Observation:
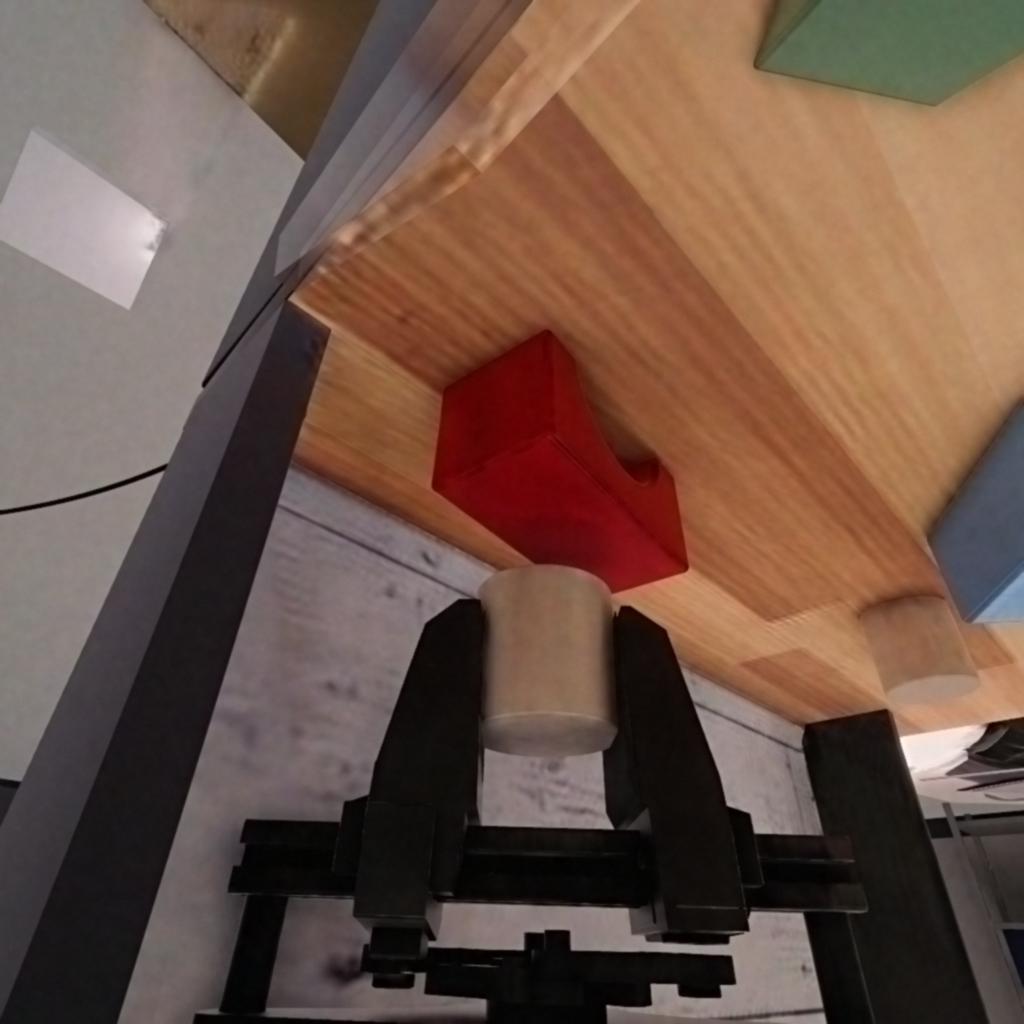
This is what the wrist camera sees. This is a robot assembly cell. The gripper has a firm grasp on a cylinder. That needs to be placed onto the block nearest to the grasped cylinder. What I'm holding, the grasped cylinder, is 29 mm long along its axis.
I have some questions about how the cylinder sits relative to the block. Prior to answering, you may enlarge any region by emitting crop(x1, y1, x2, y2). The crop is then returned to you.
crop(340, 240, 840, 740)
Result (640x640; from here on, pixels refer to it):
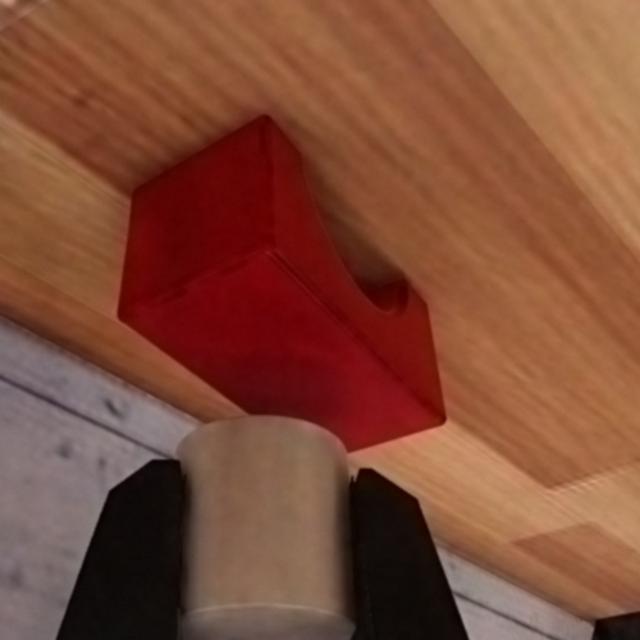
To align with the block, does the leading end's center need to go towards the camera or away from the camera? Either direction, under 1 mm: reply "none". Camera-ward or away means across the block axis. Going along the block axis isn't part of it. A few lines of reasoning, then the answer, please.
Leading end at (260, 457), block at (296, 378)
Gap along the axis ≈ 12.8 mm
Pushed straight on, it lands at (260, 391)
Its miss has a component of 12.7 px away from the camera
Scale that way ≈ 3.12 px/mm
Offset = 12.7 / 3.12 = 4.1 mm
Answer: Towards
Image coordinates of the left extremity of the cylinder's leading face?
(175, 458)
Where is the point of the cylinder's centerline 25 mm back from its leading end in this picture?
(261, 608)
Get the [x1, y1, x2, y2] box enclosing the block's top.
[111, 244, 450, 467]
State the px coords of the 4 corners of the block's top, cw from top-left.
(111, 320), (269, 244), (450, 426), (313, 467)
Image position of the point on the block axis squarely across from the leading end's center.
(298, 444)
